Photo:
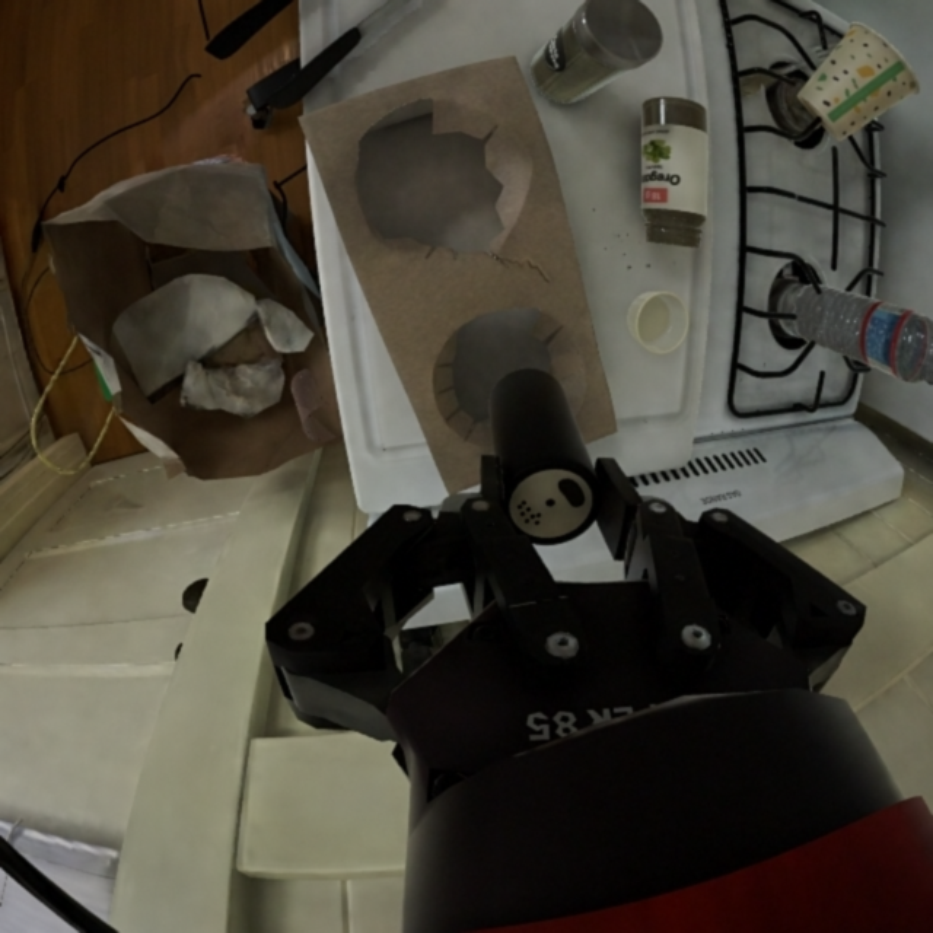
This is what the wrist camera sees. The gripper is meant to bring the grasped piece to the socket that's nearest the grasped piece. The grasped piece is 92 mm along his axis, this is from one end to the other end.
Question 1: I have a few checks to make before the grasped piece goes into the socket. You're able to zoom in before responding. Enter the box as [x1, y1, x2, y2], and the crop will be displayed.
[370, 250, 690, 570]
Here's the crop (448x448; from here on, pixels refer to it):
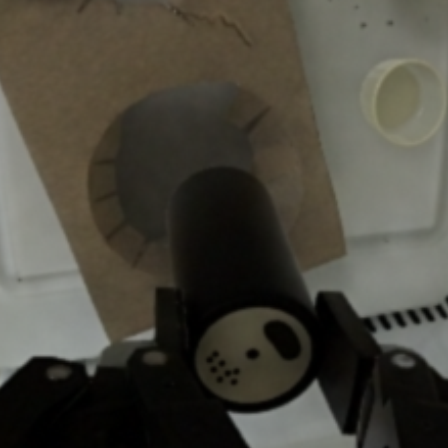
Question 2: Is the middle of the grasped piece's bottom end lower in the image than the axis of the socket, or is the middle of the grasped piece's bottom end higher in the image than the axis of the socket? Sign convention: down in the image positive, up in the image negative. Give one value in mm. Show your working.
Leading end at (220, 216), socket at (199, 185)
Gap along the axis ≈ 5.9 mm
Pushed straight in, it lands at (216, 210)
Its miss has a component of 26.6 px down in the image
Scale that way ≈ 2.5 px/mm
Offset = 26.6 / 2.5 = 10.6 mm
Final answer: 10.6
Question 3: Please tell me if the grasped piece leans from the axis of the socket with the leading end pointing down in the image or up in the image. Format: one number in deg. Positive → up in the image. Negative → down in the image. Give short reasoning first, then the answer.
Leading end at (220, 216)
50 mm back along its center line: (235, 279)
If it were straight, that would be at (265, 271)
The difference has a component of 7.2 px down in the image
At about 2.96 px/mm, that's 7.2 / 2.96 = 2.4 mm
Its back end leans asin(2.4 / 50) = 3° that way, so its leading end points up in the image
Final answer: 3
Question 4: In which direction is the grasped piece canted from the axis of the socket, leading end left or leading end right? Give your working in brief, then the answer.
Leading end at (220, 216)
50 mm back along its center line: (235, 279)
If it were straight, that would be at (265, 271)
The difference has a component of 28.2 px left
At about 3.1 px/mm, that's 28.2 / 3.1 = 9.1 mm
Its back end leans asin(9.1 / 50) = 10° that way, so its leading end points right
Final answer: right
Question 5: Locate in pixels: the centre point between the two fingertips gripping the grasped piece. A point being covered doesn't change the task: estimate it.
(246, 322)
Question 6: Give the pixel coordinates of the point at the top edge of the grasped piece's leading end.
(223, 164)
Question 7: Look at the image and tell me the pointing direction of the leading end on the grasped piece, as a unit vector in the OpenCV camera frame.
[0.02, -0.51, 0.86]
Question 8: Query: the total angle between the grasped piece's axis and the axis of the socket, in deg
11°
